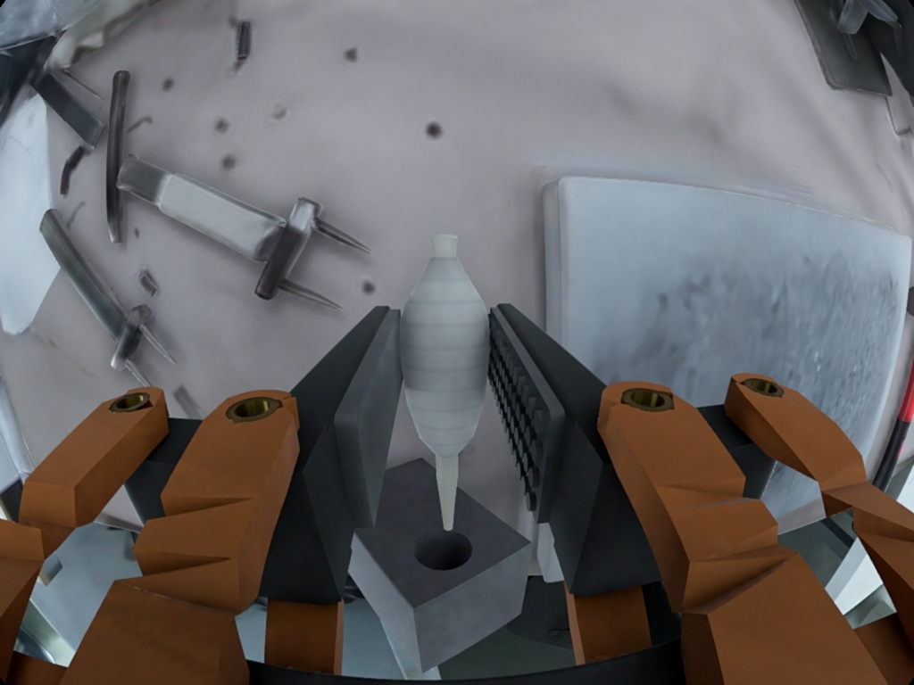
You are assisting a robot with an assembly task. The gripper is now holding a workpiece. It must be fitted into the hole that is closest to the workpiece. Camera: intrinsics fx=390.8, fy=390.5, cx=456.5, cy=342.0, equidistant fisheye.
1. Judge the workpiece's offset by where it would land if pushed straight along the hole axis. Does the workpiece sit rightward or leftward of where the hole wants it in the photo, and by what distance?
Rightward, 1.9 mm
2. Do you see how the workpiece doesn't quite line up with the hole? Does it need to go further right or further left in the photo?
It needs to go further left.
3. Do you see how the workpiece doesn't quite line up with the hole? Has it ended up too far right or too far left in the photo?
It's ended up too far right.
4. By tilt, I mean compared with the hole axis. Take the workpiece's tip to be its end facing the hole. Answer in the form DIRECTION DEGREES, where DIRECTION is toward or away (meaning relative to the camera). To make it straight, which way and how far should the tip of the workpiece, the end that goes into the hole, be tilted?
away 6
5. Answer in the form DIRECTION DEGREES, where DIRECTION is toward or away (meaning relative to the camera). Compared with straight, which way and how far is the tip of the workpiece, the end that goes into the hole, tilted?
toward 6
